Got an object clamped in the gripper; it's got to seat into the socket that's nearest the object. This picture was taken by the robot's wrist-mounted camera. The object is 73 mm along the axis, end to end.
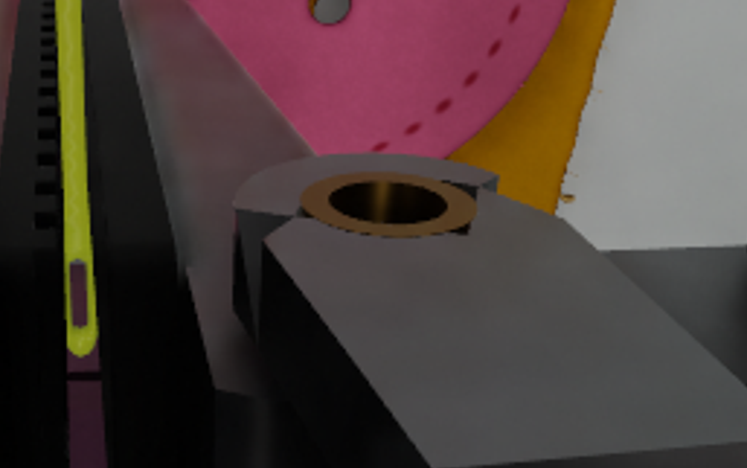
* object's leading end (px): (81, 354)
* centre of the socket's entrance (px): (87, 376)
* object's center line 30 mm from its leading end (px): (70, 90)
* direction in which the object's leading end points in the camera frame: [0.03, 0.88, 0.48]
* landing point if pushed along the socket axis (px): (81, 373)
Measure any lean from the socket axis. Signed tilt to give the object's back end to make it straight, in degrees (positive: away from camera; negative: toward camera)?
+16°
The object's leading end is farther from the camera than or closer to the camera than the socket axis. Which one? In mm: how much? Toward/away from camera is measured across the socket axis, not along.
farther, 1 mm
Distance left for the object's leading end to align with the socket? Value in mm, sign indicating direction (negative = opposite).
-1
